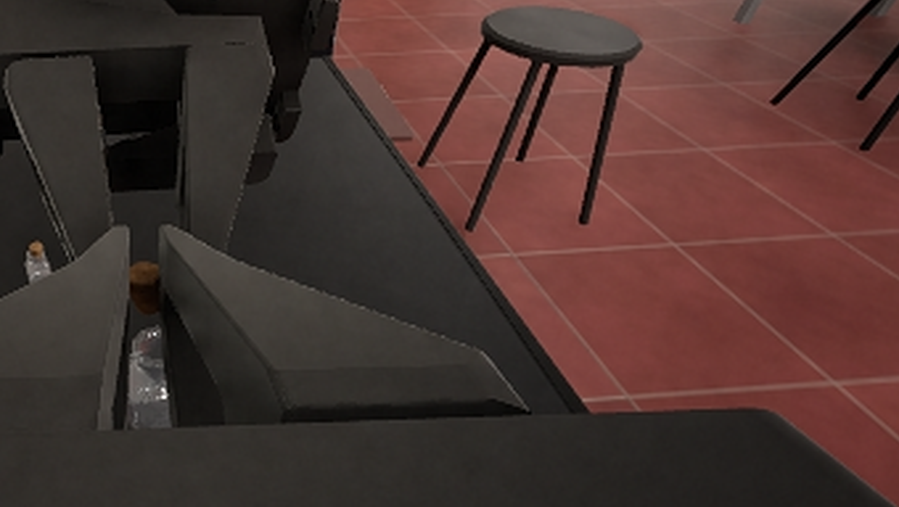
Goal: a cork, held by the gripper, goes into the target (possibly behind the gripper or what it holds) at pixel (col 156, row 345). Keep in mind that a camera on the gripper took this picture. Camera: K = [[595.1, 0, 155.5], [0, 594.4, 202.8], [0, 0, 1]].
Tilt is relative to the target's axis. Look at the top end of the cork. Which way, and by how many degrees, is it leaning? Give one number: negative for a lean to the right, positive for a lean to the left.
+7°
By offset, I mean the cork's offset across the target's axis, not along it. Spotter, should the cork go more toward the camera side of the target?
Yes
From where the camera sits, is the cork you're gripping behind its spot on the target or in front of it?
Behind
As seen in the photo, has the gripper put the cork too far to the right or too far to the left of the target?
It has put it too far to the left.
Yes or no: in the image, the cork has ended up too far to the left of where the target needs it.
Yes
